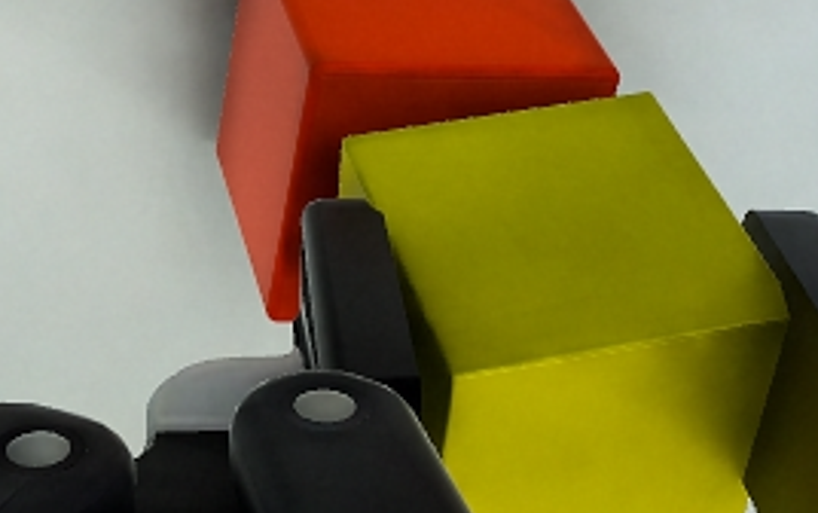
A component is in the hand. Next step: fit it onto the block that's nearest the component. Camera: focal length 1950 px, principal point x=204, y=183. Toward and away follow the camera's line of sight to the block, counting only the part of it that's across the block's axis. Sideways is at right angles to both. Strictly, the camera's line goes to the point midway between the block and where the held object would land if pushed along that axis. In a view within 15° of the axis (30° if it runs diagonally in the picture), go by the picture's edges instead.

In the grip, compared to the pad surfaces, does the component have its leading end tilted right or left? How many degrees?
14° left
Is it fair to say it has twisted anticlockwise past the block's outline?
Yes
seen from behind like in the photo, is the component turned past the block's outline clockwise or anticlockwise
anticlockwise
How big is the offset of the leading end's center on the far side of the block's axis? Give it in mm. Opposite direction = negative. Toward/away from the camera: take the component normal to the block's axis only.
3
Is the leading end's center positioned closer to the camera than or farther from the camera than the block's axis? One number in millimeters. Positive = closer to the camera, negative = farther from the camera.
-3
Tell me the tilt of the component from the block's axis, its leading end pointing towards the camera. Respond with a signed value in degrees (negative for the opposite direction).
6
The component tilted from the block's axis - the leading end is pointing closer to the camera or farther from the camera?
Closer
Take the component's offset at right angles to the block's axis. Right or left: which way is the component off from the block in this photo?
It's off to the right.
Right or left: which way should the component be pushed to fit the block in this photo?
It should be pushed to the left.
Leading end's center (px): x=481, y=237
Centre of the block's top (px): x=442, y=204
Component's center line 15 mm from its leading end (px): x=539, y=348
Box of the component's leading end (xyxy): [324, 88, 652, 375]
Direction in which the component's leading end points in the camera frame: [-0.23, -0.63, 0.74]
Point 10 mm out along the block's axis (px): x=473, y=269
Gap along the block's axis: 3 mm
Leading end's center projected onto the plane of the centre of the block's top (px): x=472, y=218
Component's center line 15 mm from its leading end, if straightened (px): x=532, y=338
